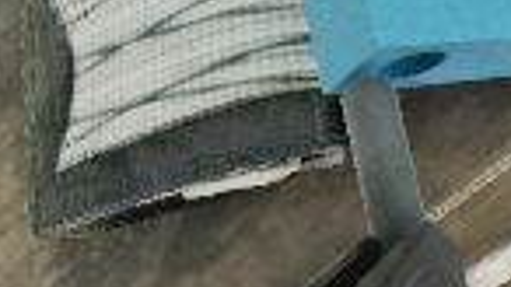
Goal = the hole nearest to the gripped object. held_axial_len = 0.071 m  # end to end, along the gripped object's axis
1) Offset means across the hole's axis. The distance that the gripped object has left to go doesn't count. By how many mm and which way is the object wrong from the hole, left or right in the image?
9.4 mm left
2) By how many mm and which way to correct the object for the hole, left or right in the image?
9.4 mm right
